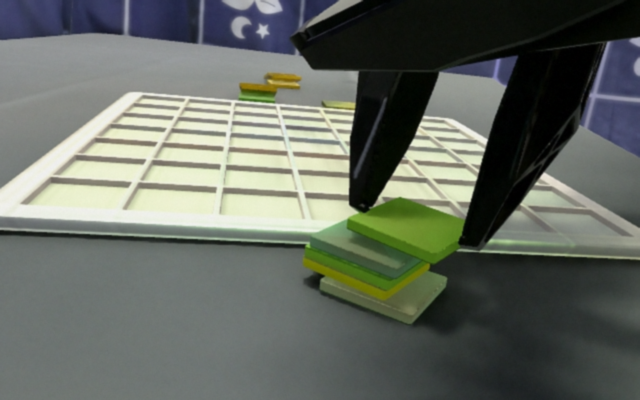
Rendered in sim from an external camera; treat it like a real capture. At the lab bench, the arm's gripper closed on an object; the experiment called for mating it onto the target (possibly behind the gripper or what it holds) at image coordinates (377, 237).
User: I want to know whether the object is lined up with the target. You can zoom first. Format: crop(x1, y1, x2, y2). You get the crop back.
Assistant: crop(250, 90, 560, 400)
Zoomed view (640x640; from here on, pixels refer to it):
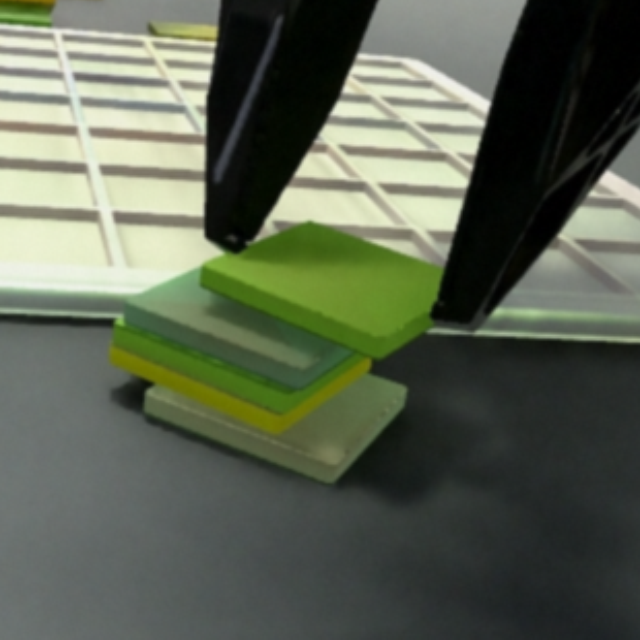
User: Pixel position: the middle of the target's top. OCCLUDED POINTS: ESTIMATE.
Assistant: (262, 303)
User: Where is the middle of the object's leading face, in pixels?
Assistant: (337, 294)
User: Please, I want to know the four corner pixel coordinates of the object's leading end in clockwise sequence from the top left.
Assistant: (196, 286), (305, 240), (474, 302), (378, 363)
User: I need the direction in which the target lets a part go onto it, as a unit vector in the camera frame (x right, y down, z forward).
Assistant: [-0.10, 0.94, 0.33]
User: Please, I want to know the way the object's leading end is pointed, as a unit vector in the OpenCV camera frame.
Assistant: [-0.10, 0.93, 0.36]
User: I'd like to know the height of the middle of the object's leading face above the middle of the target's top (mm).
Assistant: 2.9 mm
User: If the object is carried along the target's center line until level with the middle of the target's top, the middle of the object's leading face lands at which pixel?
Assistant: (334, 314)
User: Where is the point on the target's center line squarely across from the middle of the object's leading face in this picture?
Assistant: (265, 283)
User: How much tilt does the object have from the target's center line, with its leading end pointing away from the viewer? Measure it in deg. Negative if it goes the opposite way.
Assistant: 1.8
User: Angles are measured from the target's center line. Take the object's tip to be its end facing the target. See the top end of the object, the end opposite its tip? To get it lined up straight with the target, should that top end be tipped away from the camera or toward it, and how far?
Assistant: Away from the camera, 1.8 degrees.
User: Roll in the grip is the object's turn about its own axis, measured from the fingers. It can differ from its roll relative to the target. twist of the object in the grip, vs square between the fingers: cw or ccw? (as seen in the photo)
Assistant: cw
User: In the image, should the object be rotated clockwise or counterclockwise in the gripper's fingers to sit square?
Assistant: counterclockwise
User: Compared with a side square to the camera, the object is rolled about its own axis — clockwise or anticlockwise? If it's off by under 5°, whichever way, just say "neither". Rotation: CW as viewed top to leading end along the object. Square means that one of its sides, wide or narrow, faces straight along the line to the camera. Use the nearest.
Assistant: Clockwise
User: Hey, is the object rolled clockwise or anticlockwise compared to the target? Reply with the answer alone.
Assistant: Clockwise
